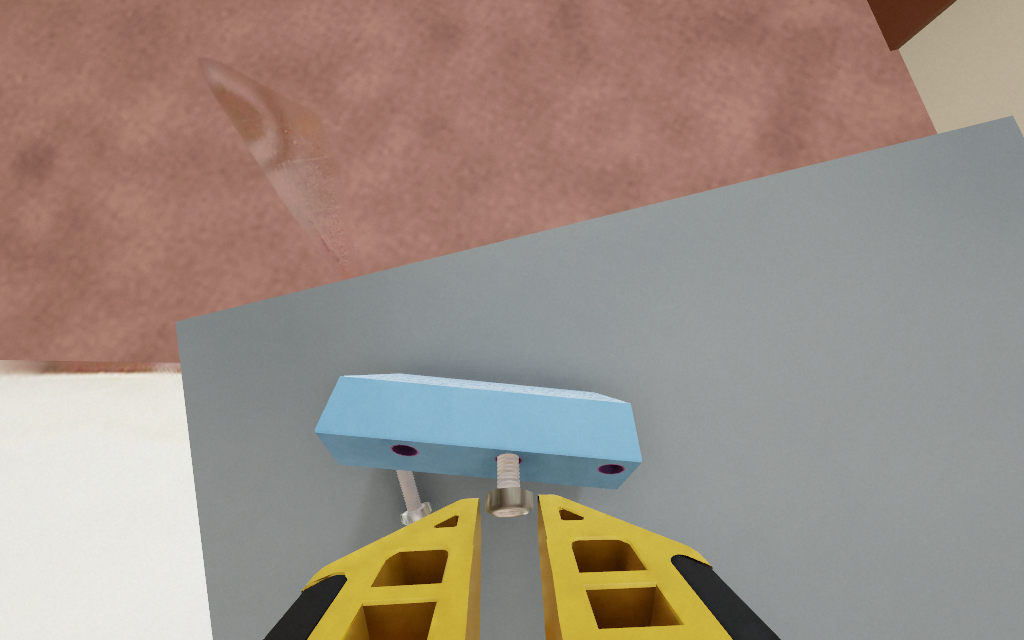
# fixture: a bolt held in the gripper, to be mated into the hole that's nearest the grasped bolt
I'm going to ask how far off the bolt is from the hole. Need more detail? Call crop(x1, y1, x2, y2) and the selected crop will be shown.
crop(460, 440, 570, 550)
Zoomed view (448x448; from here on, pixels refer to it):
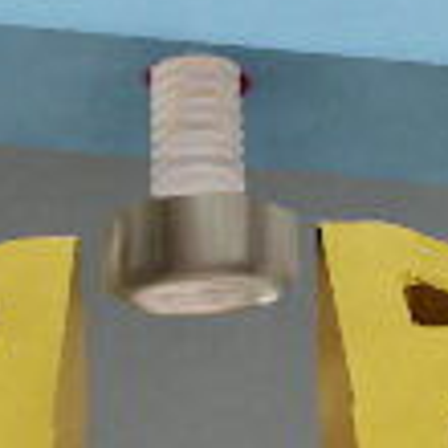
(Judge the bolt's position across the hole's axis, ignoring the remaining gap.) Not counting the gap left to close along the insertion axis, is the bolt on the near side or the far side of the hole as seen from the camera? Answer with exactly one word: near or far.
near
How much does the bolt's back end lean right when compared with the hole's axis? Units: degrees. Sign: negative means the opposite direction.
5.3
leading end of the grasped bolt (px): x=195, y=73
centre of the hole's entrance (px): x=197, y=81
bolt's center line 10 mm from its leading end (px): x=199, y=239
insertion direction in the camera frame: [0.06, -0.72, 0.69]
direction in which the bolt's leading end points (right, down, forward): [-0.03, -0.73, 0.68]
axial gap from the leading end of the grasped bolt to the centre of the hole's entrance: 0 mm
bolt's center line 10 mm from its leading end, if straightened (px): x=184, y=238
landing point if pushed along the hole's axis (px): x=195, y=66
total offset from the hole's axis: 2 mm
